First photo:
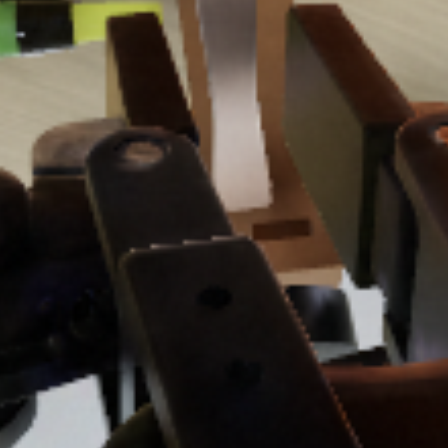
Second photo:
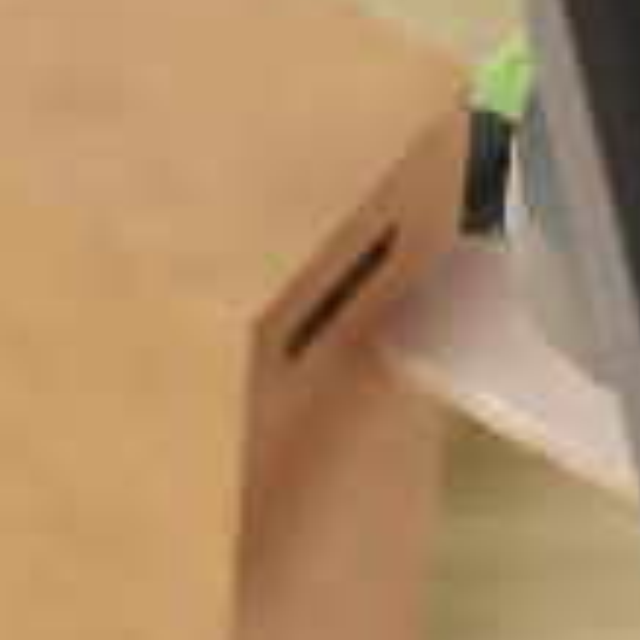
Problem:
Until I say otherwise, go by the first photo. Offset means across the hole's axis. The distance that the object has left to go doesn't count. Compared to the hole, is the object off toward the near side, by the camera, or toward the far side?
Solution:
Toward the far side, 5.0 mm.
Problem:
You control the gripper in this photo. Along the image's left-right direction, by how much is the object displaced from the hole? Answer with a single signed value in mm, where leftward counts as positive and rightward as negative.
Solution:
+7.6 mm
